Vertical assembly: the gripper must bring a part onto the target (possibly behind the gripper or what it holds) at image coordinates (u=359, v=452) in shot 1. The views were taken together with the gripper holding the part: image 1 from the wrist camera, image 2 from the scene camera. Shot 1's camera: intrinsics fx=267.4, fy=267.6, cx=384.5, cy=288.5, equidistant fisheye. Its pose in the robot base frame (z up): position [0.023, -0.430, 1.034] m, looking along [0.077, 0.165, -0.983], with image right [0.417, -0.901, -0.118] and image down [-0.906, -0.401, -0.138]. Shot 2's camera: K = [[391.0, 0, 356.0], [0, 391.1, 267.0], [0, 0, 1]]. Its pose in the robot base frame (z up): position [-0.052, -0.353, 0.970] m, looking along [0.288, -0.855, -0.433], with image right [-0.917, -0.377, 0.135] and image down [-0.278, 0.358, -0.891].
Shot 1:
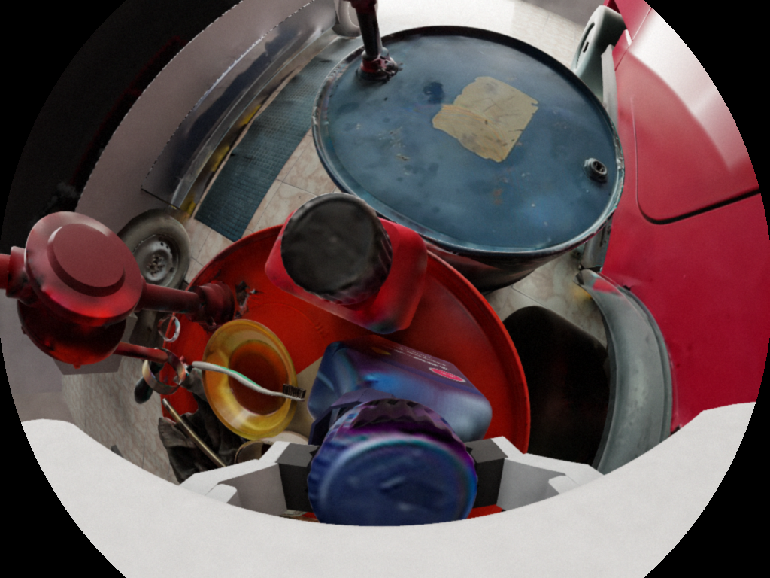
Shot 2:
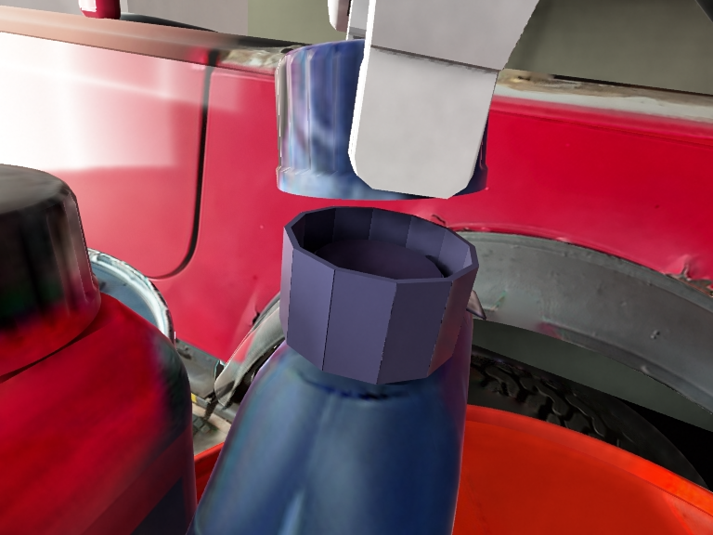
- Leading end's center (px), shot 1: (390, 463)
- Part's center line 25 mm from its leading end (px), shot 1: (393, 495)
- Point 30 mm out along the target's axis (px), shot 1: (337, 494)
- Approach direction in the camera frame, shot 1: [0.12, 0.14, 0.98]
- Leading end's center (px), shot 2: (380, 183)
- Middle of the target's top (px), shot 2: (382, 236)
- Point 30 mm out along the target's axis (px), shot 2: (408, 87)
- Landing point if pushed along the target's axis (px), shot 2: (374, 217)
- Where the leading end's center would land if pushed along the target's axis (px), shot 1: (393, 453)

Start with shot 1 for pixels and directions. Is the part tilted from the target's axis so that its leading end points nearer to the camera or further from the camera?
Further

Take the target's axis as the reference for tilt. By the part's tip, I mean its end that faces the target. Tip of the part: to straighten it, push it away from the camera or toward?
Toward

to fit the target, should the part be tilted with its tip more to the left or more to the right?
right

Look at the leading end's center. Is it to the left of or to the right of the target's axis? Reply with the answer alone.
Right

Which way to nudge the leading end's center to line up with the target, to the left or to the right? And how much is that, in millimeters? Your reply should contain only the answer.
Left, 12.1 mm

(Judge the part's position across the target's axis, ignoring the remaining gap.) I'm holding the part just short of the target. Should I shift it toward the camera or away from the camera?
I should shift it away from the camera.

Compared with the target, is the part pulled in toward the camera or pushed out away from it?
Pulled in
